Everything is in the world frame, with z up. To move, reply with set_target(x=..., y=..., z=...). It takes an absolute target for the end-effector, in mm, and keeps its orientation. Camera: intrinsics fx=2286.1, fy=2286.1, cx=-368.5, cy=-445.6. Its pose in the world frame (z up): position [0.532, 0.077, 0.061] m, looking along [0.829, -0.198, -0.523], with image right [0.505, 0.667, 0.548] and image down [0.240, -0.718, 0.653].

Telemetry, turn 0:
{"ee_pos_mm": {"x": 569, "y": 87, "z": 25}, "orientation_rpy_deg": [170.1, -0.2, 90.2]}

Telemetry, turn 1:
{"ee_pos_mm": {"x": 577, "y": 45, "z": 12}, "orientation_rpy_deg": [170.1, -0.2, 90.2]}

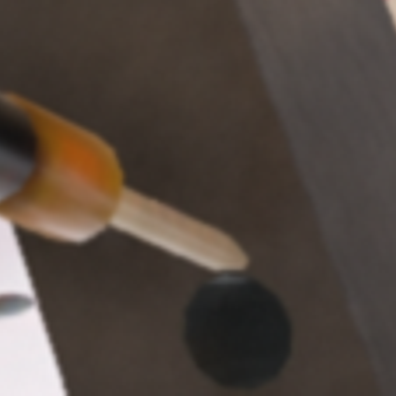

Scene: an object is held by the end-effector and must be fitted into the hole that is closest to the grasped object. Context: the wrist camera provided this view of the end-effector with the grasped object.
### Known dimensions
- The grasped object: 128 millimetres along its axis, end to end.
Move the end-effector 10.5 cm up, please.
set_target(x=577, y=45, z=117)
